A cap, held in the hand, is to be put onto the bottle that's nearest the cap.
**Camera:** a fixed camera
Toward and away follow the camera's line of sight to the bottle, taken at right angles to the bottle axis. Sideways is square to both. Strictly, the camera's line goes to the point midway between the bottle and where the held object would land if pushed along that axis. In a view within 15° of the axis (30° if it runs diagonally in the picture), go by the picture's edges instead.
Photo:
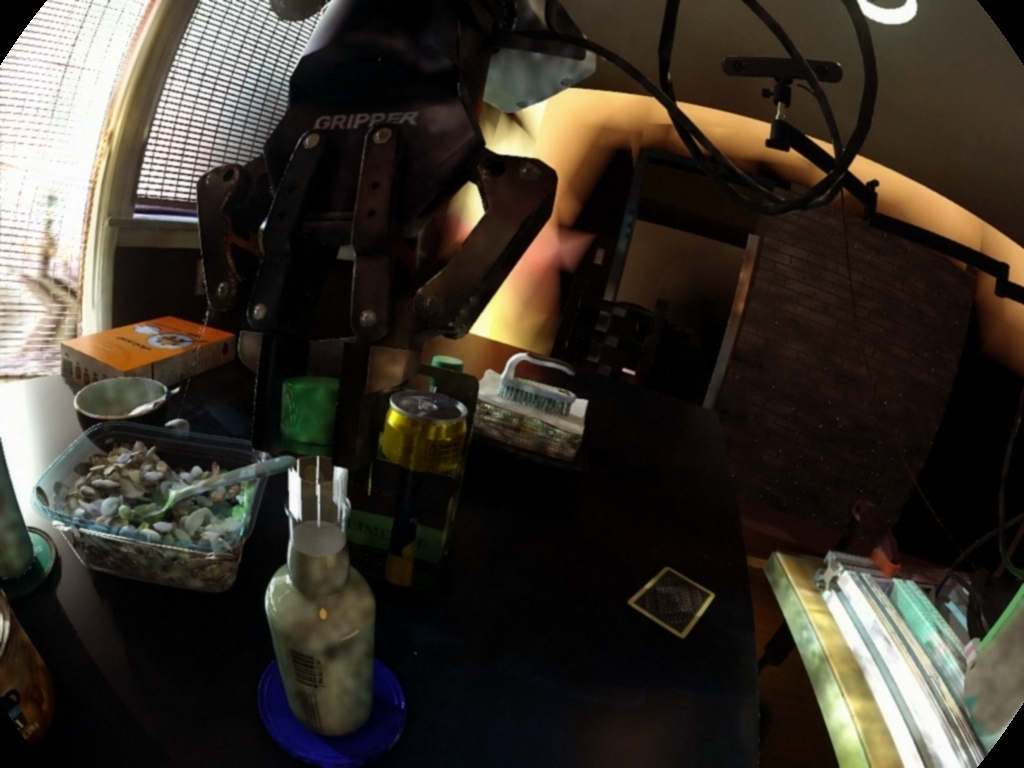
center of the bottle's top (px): (318, 469)
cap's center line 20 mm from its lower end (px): (320, 384)
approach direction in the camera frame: [-0.22, 0.94, 0.25]
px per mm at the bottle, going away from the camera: 1.5
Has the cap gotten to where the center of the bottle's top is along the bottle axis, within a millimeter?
no
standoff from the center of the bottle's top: 0.009 m
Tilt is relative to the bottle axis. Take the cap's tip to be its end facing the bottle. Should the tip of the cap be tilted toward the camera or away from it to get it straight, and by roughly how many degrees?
Away from the camera, 10°
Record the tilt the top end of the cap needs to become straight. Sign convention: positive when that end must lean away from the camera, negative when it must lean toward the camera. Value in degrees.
-10°
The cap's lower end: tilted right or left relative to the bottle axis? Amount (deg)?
right, 2°
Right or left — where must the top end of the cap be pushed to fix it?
It must be pushed to the right.
